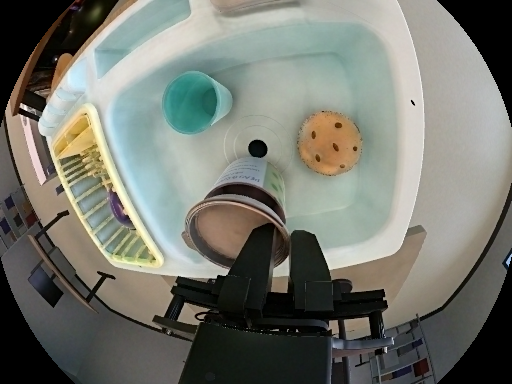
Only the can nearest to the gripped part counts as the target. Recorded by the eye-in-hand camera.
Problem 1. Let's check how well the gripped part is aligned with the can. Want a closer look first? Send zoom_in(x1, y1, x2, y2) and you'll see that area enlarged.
zoom_in(200, 140, 360, 300)
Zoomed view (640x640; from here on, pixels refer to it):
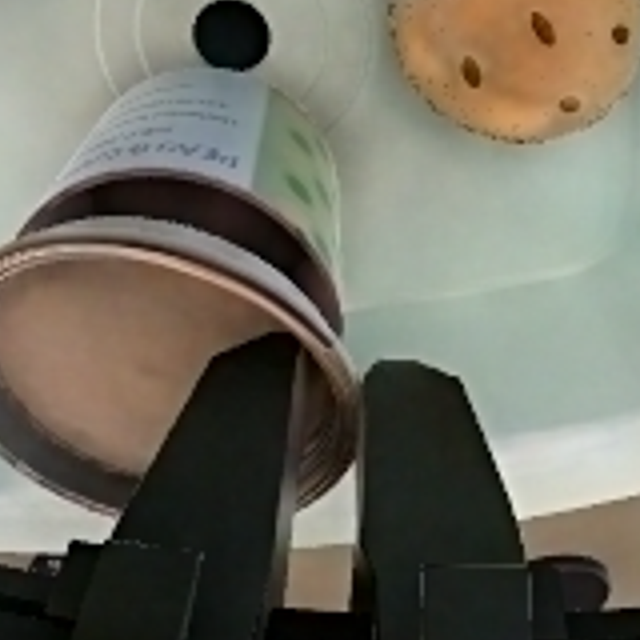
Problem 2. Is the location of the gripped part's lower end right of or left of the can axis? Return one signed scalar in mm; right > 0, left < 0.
+0.1
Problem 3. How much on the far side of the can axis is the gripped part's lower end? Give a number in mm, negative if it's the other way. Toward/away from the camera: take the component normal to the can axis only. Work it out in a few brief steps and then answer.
Leading end at (153, 371), can at (166, 326)
Gap along the axis ≈ 18.6 mm
Pushed straight in, it lands at (174, 302)
Its miss has a component of 24.8 px toward the camera
Scale that way ≈ 4.4 px/mm
Offset = 24.8 / 4.4 = 5.6 mm
Answer: -5.6
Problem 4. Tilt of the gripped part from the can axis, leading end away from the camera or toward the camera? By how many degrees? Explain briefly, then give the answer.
If it were straight, the gripped part would be seen about 43° from end-on
It's seen about 49° from end-on
Its tail end leans 49 - 43 = 6° away from the camera, so its leading end points toward the camera
Answer: toward, 6 degrees
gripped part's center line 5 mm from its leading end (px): (146, 394)
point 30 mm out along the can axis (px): (130, 445)
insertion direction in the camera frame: [0.12, -0.47, 0.88]
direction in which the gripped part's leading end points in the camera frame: [0.16, -0.55, 0.82]
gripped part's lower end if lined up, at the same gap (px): (145, 395)
